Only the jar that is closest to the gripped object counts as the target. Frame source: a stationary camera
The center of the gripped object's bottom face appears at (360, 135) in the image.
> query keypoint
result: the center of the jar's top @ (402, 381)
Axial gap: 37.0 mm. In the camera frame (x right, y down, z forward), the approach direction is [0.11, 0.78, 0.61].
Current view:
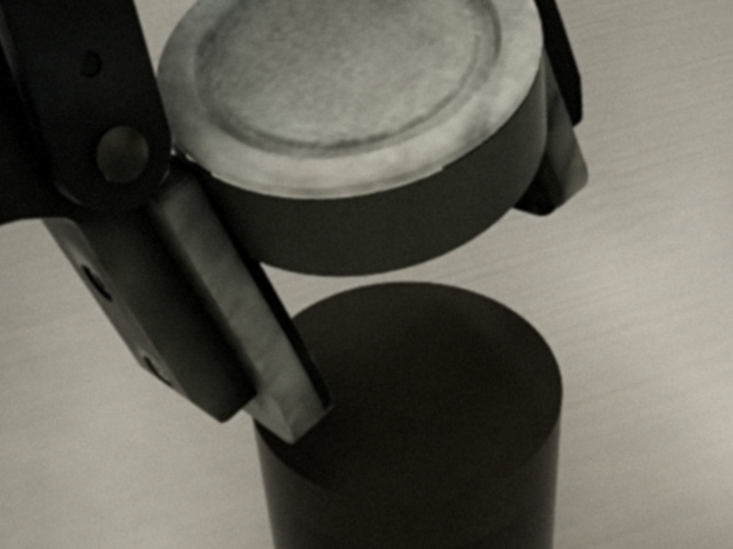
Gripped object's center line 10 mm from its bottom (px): (347, 68)
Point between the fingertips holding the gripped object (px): (411, 303)
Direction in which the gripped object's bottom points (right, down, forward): [0.20, 0.64, 0.74]
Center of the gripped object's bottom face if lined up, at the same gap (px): (389, 142)
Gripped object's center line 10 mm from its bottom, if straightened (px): (355, 56)
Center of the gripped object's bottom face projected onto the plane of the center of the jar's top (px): (377, 372)
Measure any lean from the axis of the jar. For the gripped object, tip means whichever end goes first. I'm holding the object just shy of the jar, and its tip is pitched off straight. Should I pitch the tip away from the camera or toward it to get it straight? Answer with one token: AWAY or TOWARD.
TOWARD
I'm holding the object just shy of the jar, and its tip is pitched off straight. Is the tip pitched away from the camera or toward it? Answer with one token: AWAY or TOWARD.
AWAY
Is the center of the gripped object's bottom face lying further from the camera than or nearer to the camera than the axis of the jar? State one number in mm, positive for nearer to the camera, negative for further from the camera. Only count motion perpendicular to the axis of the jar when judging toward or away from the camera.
-1.8
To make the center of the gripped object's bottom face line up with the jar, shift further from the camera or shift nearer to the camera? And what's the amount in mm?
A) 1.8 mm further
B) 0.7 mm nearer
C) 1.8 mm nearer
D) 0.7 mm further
C
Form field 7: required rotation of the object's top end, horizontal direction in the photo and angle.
Right, 5°
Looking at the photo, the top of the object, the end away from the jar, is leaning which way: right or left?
left
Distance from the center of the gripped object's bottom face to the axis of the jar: 3.6 mm
